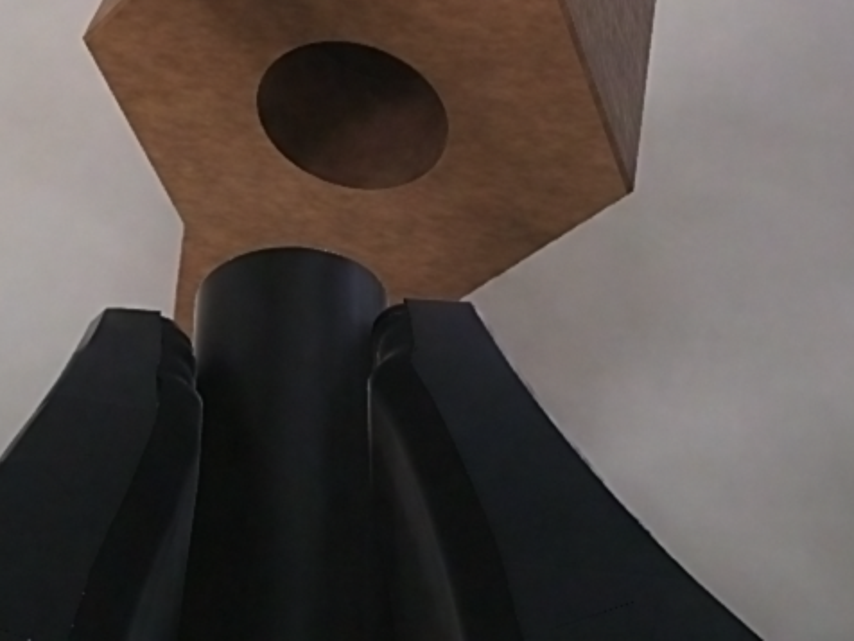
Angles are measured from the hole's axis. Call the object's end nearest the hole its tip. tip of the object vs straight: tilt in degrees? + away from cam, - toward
-5°
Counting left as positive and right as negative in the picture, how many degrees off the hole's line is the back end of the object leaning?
-14°
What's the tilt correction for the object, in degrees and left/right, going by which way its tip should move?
14° right
